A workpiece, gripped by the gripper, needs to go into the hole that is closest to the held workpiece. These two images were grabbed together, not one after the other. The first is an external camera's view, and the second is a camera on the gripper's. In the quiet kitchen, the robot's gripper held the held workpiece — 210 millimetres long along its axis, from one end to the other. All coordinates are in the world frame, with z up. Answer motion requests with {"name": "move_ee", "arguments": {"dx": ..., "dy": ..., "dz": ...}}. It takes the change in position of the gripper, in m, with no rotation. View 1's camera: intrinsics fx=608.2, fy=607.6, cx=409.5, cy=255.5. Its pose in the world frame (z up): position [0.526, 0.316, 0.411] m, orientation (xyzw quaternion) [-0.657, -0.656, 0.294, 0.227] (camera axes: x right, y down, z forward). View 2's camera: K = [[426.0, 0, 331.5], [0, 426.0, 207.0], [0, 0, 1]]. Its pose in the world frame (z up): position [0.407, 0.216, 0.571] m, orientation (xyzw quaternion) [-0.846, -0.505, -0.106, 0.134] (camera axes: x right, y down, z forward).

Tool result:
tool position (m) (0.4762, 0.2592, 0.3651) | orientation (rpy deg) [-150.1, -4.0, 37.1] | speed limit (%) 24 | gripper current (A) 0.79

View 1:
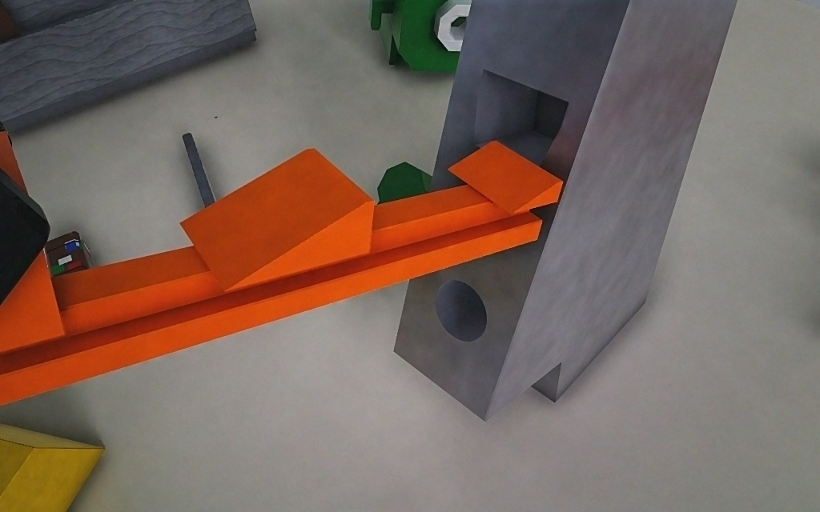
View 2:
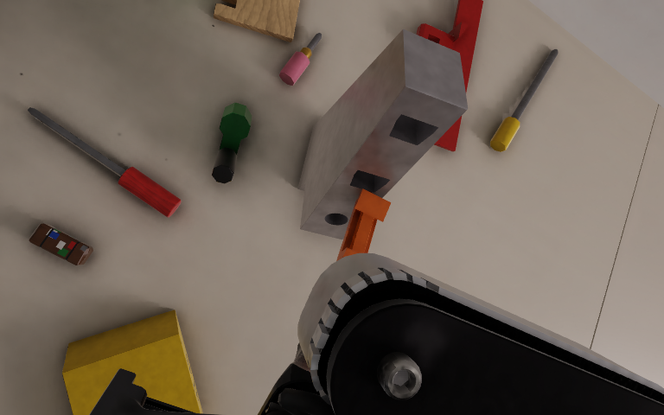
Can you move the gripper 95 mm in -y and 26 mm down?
{"name": "move_ee", "arguments": {"dx": 0.0000, "dy": -0.0950, "dz": -0.0260}}
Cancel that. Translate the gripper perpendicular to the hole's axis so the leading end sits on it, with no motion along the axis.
{"name": "move_ee", "arguments": {"dx": -0.0089, "dy": -0.0033, "dz": 0.0110}}
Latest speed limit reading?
24%
